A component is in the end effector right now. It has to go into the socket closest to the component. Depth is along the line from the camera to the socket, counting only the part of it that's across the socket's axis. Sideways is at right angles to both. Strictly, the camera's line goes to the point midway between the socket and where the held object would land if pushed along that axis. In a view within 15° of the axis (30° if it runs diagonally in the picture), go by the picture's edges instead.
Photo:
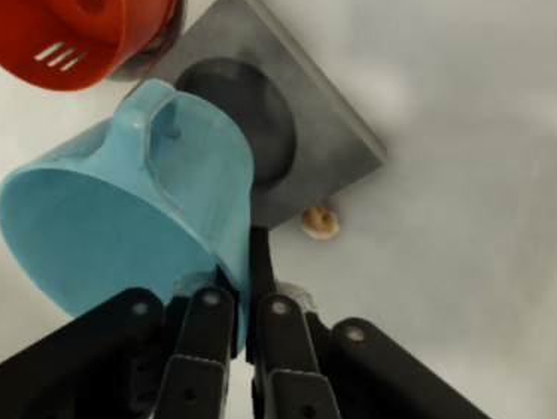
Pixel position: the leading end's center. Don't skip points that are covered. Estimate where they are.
x=186, y=147

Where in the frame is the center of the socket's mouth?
x=225, y=128

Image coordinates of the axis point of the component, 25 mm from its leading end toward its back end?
x=162, y=186

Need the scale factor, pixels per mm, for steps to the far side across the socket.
1.6

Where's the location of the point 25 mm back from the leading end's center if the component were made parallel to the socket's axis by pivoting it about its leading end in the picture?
x=154, y=168

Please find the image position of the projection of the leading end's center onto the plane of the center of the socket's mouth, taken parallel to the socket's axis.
x=206, y=133

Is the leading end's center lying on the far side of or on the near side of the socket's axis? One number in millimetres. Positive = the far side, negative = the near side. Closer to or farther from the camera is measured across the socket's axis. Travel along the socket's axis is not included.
+11.6

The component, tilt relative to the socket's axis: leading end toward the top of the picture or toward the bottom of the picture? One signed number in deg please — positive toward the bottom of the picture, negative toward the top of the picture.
-19
